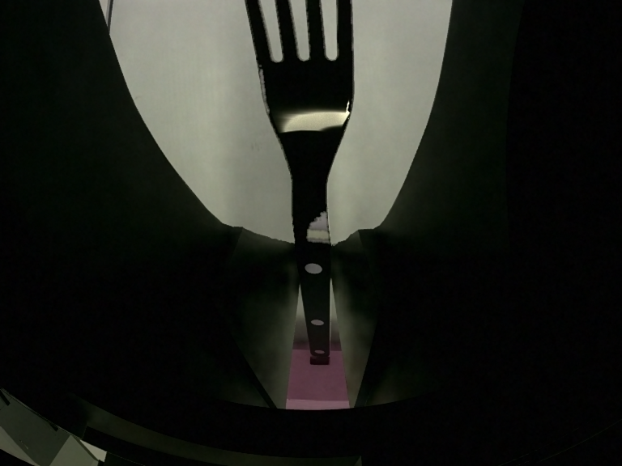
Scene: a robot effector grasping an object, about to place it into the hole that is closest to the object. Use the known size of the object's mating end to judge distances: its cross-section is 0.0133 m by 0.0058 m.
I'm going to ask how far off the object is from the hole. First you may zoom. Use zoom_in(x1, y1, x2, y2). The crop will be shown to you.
zoom_in(270, 300, 370, 400)
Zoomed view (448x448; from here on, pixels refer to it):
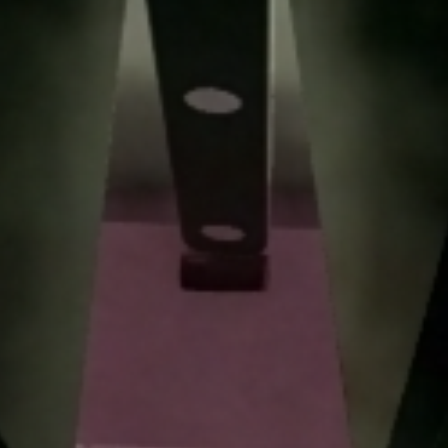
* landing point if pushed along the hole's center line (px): (222, 271)
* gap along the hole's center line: 12.3 mm

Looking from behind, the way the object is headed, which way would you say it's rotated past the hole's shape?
Clockwise.

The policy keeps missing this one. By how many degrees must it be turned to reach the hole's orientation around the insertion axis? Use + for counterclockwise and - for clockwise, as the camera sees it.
6°

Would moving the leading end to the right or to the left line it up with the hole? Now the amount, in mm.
0.3 mm right

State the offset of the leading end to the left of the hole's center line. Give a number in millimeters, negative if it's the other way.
0.3

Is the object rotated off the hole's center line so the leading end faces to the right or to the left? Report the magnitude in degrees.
3 deg right
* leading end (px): (226, 241)

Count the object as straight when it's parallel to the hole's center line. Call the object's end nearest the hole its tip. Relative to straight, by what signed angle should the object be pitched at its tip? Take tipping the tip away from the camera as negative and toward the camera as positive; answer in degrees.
+6°

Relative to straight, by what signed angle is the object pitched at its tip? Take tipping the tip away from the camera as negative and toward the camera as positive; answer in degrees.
-6°
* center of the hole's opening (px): (224, 271)
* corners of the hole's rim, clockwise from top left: (179, 250), (269, 252), (269, 293), (178, 290)
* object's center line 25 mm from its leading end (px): (223, 184)
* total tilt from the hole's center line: 7 deg
